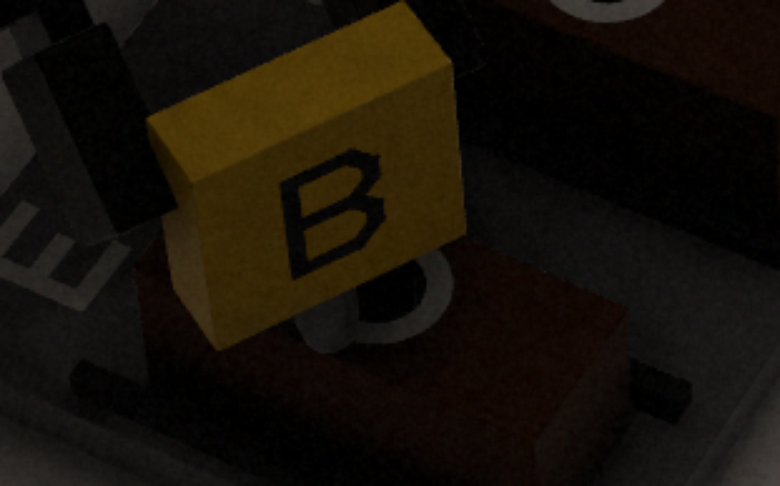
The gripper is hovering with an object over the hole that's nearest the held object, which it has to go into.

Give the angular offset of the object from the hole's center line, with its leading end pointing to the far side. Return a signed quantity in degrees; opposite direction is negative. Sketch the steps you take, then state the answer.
Leading end at [329, 336]
30 mm back along its center line: [303, 126]
If it were straight, that would be at [309, 127]
The difference has a component of 1.3 px to the far side
At about 8.58 px/mm, that's 1.3 / 8.58 = 0.2 mm
Its top leans asin(0.2 / 30) = 0° that way
So: 0
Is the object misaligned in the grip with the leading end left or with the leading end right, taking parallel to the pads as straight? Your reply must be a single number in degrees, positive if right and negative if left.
-1
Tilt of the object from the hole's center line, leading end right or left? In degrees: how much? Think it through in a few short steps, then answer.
Leading end at [329, 336]
30 mm back along its center line: [303, 126]
If it were straight, that would be at [309, 127]
The difference has a component of 5.8 px left
At about 11.32 px/mm, that's 5.8 / 11.32 = 0.5 mm
Its top leans asin(0.5 / 30) = 1° that way, so its leading end points right
So: 1 deg right
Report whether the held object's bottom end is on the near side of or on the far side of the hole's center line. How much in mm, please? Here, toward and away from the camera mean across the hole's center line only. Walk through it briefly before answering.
Leading end at [329, 336], hole at [378, 285]
Gap along the axis ≈ 1.7 mm
Pushed straight in, it lands at [330, 347]
Its miss has a component of 57.1 px to the near side
Scale that way ≈ 8.34 px/mm
Offset = 57.1 / 8.34 = 6.8 mm
So: 6.8 mm to the near side
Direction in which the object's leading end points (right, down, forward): [0.07, 0.62, 0.78]
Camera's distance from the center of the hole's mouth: 46.2 cm
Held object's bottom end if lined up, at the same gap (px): [377, 274]
